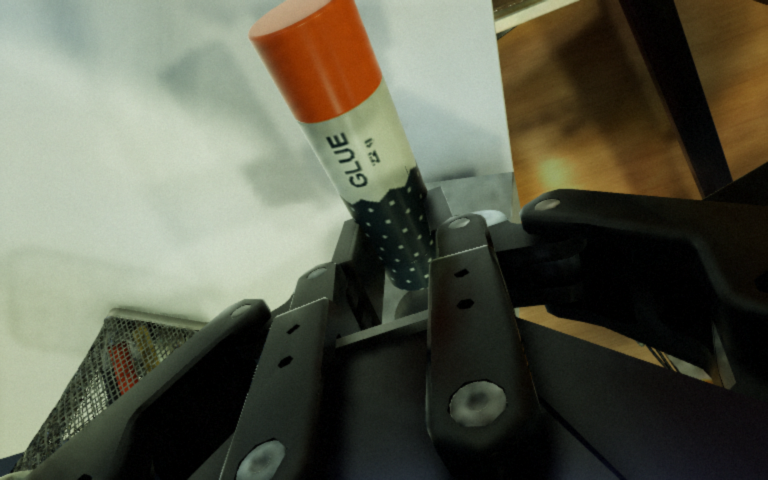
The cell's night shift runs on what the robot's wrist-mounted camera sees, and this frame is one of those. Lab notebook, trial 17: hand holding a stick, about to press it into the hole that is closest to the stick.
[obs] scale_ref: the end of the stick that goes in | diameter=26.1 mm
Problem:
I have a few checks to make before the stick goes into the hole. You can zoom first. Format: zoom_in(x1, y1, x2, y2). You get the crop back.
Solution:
zoom_in(240, 10, 600, 370)
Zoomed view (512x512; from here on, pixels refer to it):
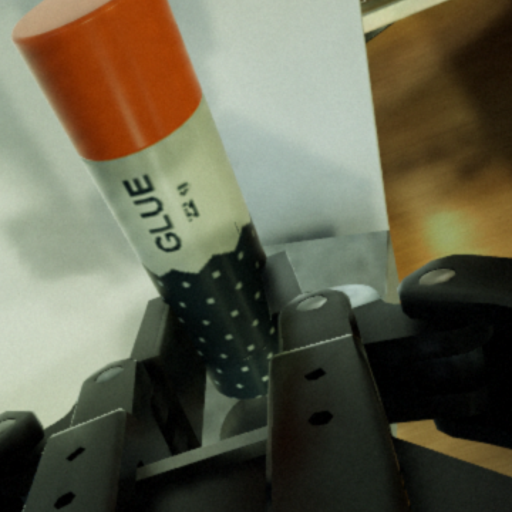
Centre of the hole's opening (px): x=270, y=429
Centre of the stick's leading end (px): x=253, y=360
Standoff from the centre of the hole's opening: 24 mm
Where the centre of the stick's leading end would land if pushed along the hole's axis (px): x=278, y=411
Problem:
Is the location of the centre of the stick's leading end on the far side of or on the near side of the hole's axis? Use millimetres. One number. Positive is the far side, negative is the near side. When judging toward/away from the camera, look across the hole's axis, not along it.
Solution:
5
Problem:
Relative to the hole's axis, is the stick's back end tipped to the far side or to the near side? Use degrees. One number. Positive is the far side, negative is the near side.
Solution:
1
